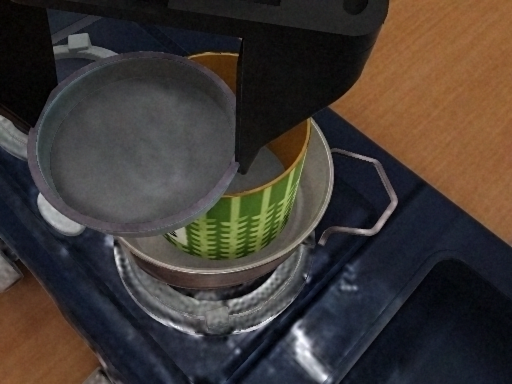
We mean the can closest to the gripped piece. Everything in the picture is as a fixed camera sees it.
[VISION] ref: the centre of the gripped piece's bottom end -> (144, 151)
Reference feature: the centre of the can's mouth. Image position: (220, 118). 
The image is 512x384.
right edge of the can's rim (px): (305, 111)
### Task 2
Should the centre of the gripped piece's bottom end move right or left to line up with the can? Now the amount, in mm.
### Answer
right, 25.6 mm
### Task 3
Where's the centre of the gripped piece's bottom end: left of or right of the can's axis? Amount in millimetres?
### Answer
left, 25.6 mm
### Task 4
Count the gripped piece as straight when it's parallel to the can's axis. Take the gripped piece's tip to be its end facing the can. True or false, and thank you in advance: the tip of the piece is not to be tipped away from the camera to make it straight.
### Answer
True
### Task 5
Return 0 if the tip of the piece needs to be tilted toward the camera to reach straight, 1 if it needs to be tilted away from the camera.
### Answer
0
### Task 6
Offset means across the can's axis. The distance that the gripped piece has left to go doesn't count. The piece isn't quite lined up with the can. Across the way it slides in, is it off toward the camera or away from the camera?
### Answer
toward
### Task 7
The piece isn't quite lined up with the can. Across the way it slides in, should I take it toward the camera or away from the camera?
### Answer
away
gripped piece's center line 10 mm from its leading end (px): (138, 133)
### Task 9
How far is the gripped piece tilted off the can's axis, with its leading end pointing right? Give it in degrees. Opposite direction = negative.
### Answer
3
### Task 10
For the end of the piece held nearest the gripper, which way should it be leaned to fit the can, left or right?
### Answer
right
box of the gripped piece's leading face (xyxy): [49, 79, 237, 238]
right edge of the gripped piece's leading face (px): (237, 141)
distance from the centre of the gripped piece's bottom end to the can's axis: 29.3 mm
